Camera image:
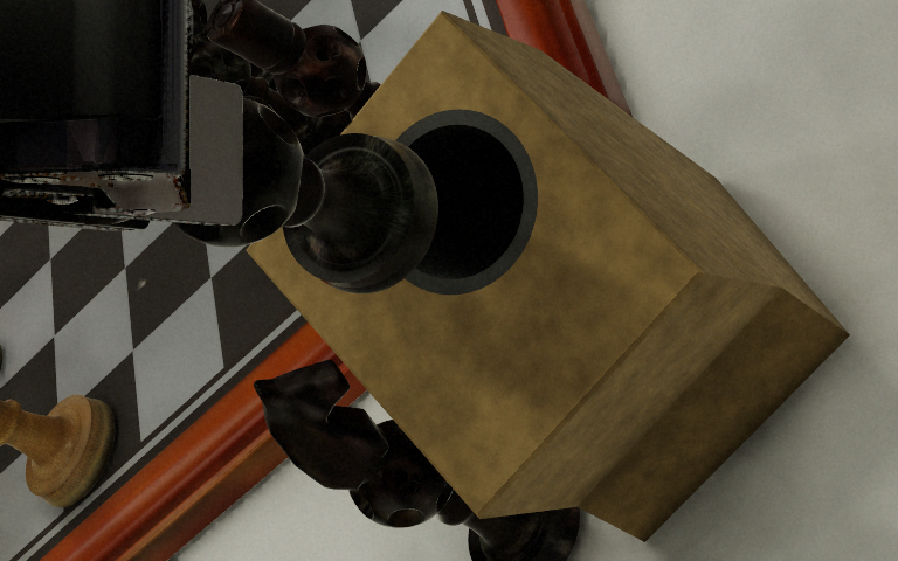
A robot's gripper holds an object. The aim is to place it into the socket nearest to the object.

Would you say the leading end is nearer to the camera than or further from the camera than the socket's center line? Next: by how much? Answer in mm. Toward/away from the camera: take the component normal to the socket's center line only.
2.0 mm further
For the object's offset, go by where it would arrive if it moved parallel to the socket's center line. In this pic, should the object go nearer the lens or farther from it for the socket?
Nearer
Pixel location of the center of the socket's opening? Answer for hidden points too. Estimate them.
[453, 201]
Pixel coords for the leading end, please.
[370, 216]
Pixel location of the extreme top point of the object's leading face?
[388, 139]
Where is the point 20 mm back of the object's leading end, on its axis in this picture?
[316, 196]
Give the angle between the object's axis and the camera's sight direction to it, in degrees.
31
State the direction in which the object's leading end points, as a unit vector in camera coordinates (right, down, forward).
[0.45, 0.15, 0.88]
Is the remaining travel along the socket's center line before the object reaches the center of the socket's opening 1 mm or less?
No
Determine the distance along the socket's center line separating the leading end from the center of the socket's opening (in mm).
28.2
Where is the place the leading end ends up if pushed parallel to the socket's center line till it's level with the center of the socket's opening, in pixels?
[438, 228]
